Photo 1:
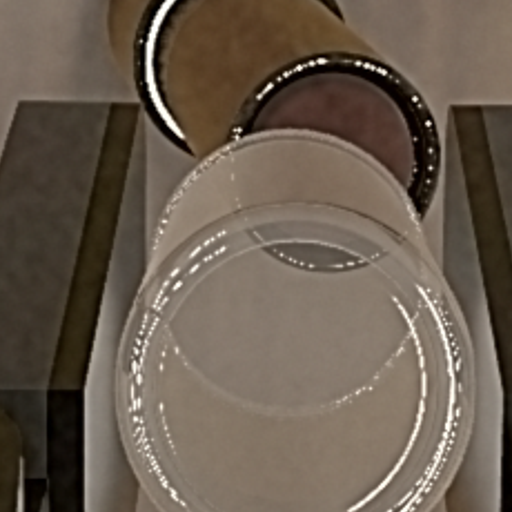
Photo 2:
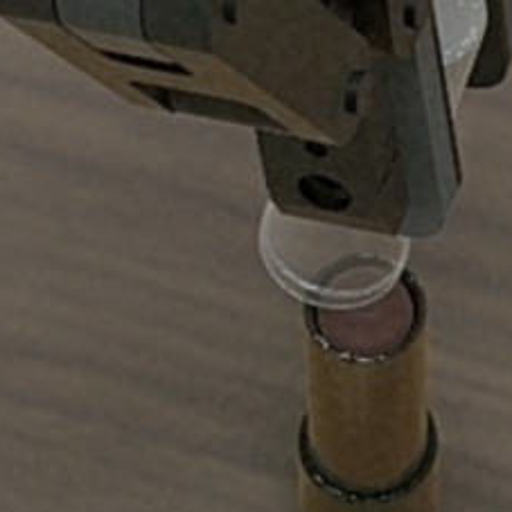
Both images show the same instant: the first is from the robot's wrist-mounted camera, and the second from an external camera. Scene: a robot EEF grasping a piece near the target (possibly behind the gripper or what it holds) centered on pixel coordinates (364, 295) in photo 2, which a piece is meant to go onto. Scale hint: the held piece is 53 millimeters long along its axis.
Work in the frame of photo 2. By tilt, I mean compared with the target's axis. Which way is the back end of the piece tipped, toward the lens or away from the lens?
Away from the lens
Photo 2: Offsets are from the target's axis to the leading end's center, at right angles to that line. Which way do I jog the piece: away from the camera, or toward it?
toward
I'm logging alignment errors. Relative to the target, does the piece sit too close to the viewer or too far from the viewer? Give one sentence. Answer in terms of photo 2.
It sits too far from the viewer.
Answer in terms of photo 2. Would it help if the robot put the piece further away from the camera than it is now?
No
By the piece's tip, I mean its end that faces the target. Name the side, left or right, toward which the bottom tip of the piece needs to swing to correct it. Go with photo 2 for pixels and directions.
right
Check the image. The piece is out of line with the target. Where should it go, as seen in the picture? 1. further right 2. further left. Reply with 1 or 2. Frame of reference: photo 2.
1
